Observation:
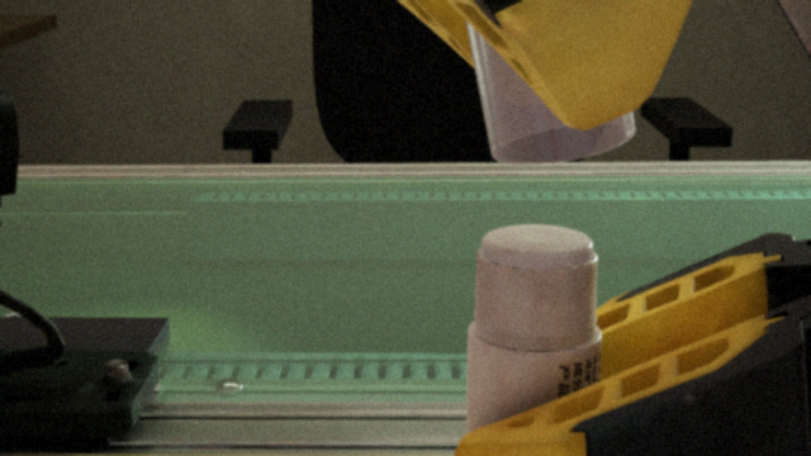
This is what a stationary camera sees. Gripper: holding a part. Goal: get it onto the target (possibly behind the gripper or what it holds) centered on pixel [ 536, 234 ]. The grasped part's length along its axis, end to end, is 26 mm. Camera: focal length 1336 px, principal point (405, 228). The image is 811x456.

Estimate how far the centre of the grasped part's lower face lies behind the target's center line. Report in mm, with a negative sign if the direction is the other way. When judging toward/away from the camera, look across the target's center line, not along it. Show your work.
Lower end at (563, 143), target at (536, 234)
Gap along the axis ≈ 18.6 mm
Pushed straight on, it lands at (560, 246)
Its miss has a component of 11.4 px toward the viewer
Scale that way ≈ 1.38 px/mm
Offset = 11.4 / 1.38 = 8.3 mm
=> -8.3

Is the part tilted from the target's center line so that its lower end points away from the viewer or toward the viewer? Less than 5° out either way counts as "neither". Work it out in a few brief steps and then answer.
Lower end at (563, 143)
10 mm back along its center line: (553, 88)
If it were straight, that would be at (564, 86)
The difference has a component of 0.5 px toward the viewer
At about 0.81 px/mm, that's 0.5 / 0.81 = 0.6 mm
Its rear end leans asin(0.6 / 10) = 3° that way, so its lower end points away from the viewer
=> neither

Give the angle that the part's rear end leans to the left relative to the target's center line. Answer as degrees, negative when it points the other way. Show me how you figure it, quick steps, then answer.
Lower end at (563, 143)
10 mm back along its center line: (553, 88)
If it were straight, that would be at (564, 86)
The difference has a component of 10.7 px to the left
At about 5.81 px/mm, that's 10.7 / 5.81 = 1.8 mm
Its rear end leans asin(1.8 / 10) = 10° that way, so its lower end points to the right
=> 10
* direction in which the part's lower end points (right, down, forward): [0.19, 0.94, 0.28]
